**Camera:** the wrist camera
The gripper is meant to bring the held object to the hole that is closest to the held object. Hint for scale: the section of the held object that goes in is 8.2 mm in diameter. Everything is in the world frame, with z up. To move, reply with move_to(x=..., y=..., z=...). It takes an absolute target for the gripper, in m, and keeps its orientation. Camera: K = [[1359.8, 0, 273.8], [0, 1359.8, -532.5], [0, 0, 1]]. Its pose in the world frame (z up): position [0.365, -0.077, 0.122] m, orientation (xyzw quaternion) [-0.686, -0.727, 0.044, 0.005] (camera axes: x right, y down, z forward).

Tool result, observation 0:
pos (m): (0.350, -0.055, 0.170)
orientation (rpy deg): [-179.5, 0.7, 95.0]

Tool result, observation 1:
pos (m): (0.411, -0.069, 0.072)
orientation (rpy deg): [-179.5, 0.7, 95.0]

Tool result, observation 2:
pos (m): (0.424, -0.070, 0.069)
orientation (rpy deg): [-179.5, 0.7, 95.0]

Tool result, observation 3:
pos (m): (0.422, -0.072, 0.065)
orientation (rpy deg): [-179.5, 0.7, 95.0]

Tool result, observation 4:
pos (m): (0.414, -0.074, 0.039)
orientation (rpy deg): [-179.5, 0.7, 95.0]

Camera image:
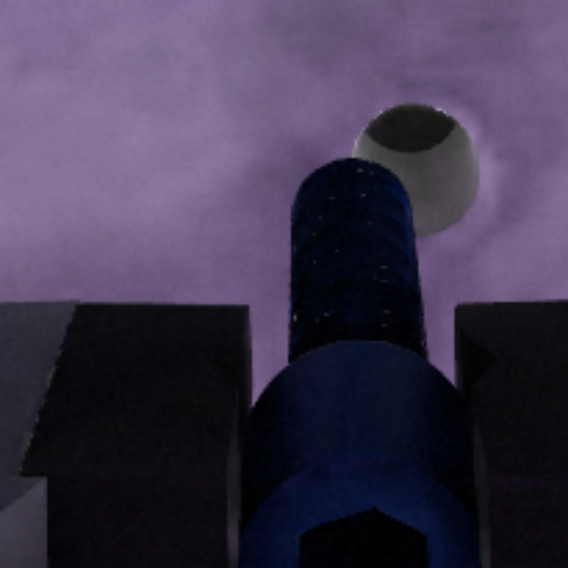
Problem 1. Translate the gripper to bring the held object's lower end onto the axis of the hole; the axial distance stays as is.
move_to(x=0.413, y=-0.069, z=0.039)

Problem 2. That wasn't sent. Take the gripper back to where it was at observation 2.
move_to(x=0.424, y=-0.070, z=0.069)
